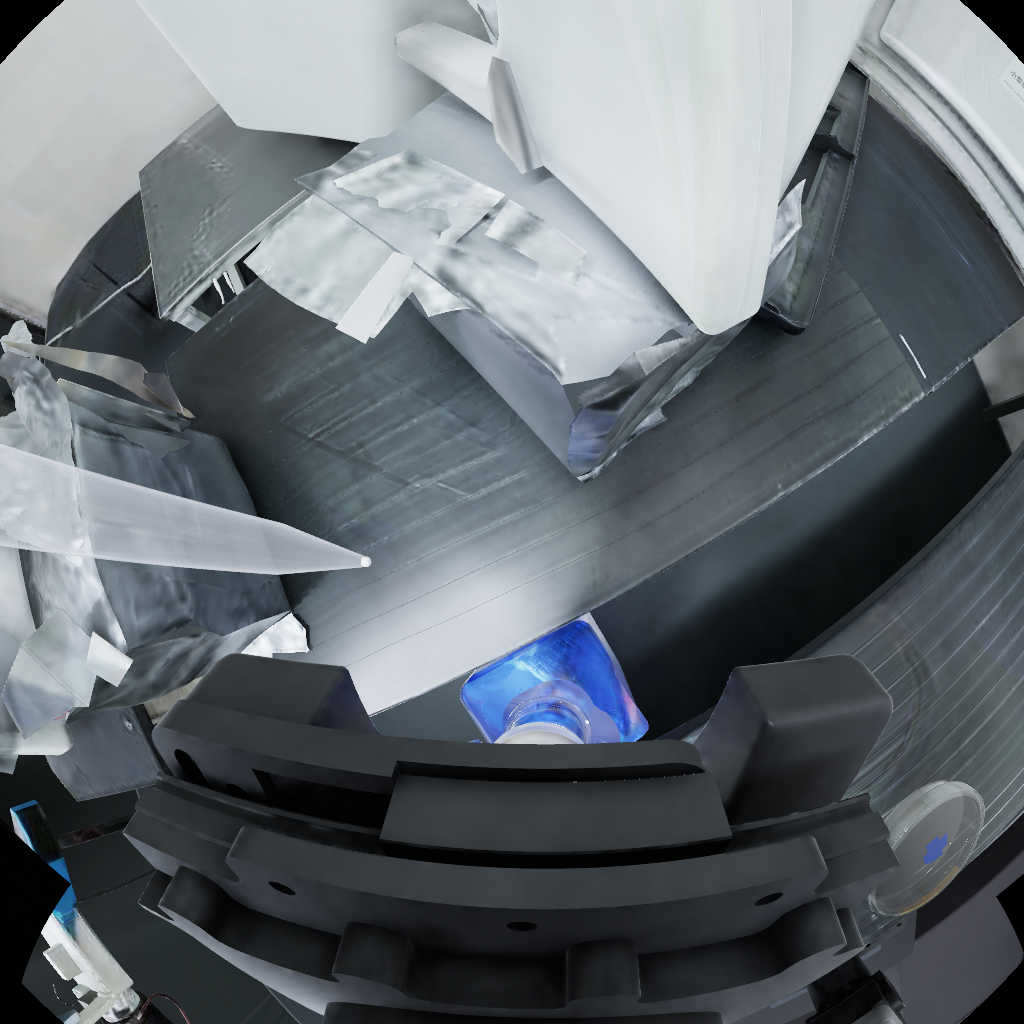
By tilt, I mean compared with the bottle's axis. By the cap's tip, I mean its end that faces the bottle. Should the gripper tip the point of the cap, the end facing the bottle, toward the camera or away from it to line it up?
Toward the camera
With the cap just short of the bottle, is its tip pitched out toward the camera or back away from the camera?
Back away from the camera
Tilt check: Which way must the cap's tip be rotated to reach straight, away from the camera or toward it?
The tip must be rotated 17° toward the camera.
